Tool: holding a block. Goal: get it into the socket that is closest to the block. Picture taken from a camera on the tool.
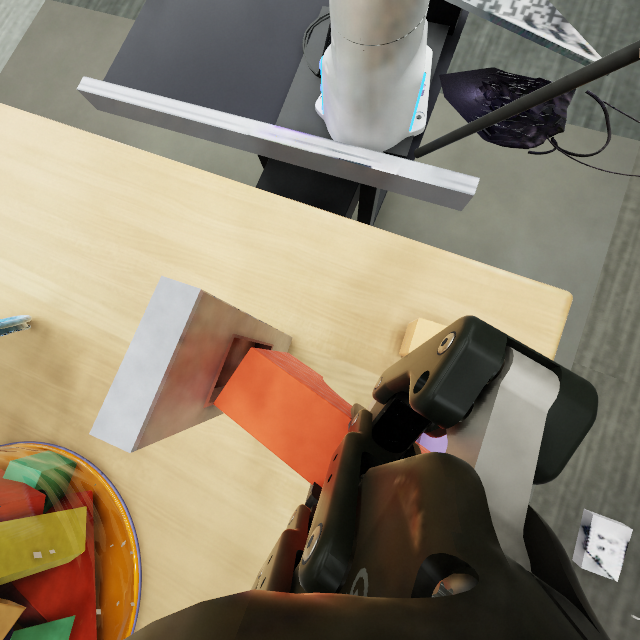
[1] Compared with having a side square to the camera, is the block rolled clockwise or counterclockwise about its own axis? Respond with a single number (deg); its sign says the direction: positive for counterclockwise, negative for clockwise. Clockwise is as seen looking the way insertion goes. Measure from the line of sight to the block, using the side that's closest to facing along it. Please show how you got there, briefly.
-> Across its leading end, its midline runs from (243, 395) to (273, 350)
Square to the camera, that would run from (241, 395) to (275, 351)
So it's rolled about 14° counterclockwise
Answer: 14
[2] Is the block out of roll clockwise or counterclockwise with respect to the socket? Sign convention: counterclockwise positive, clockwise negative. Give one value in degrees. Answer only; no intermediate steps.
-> 2
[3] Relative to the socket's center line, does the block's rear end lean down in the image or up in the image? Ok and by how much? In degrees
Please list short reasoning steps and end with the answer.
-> Leading end at (258, 372)
50 mm back along its center line: (318, 417)
If it were straight, that would be at (327, 398)
The difference has a component of 20.5 px down in the image
At about 1.62 px/mm, that's 20.5 / 1.62 = 12.7 mm
Its rear end leans asin(12.7 / 50) = 15° that way, so its leading end points up in the image
Answer: 15 degrees down
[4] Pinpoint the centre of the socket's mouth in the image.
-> (247, 368)
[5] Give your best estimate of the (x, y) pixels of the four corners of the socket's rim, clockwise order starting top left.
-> (234, 337), (272, 346), (256, 389), (207, 403)
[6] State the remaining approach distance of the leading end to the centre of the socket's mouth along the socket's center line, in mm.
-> 8.8 mm
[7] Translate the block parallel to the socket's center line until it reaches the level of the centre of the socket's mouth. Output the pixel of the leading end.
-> (247, 368)
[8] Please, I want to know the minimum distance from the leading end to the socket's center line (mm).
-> 0.3
